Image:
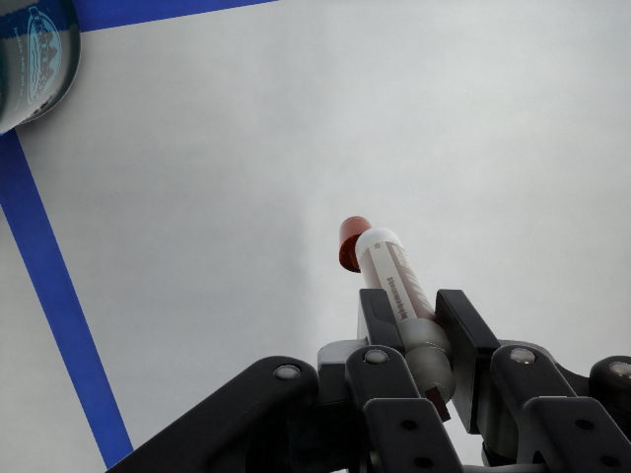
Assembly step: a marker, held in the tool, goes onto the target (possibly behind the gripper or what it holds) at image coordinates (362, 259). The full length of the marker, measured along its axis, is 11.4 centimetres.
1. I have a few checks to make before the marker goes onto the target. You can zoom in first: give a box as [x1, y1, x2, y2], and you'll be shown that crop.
[320, 180, 450, 310]
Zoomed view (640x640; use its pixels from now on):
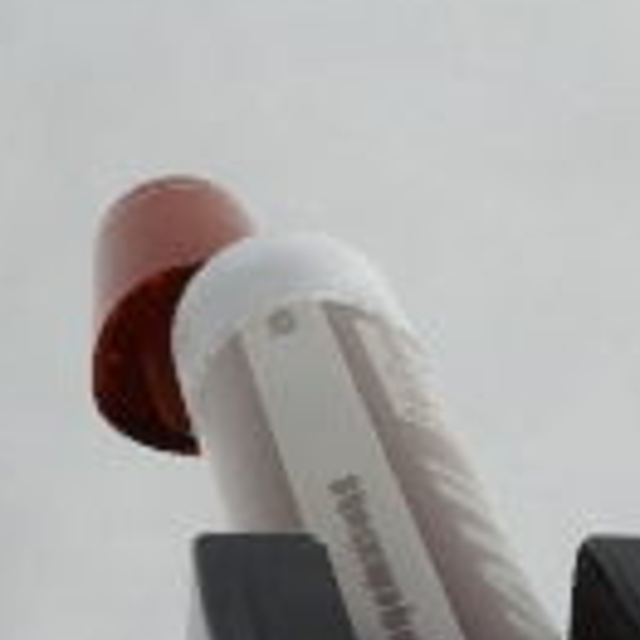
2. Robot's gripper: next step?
Swing the marker's tail end 7.3 degrees away from the camera, pivoting on its leading end. Move the marker 7.0 mm left and 7.6 mm away from the camera. Then guide it straight on.
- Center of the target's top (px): [210, 391]
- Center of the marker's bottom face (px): [285, 335]
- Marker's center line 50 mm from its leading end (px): [383, 591]
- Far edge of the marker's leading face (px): [312, 436]
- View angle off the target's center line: 28.1 degrees
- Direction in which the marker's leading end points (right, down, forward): [-0.03, -0.30, 0.95]
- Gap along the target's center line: 8.5 mm
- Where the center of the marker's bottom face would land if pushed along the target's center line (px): [271, 289]
